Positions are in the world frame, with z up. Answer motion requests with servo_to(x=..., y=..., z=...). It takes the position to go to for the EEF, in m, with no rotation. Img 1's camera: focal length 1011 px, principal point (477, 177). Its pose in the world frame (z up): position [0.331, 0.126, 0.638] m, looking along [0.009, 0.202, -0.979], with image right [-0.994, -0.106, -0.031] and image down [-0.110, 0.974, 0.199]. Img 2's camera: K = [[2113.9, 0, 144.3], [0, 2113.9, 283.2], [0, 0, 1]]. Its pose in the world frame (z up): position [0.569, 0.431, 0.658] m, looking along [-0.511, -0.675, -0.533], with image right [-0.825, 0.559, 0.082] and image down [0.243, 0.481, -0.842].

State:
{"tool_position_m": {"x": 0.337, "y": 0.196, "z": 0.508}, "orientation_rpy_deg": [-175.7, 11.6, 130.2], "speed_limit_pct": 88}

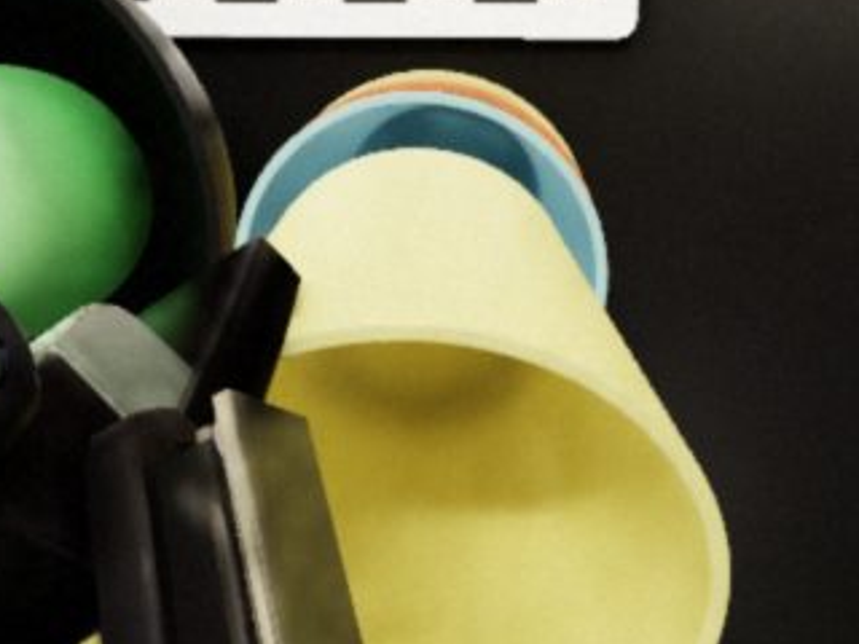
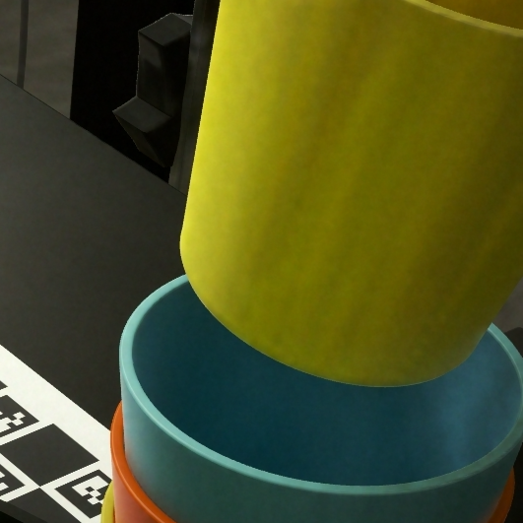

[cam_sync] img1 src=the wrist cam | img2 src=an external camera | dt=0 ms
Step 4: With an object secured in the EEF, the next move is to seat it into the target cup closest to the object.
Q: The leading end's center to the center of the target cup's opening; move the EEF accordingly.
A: servo_to(x=0.338, y=0.199, z=0.493)
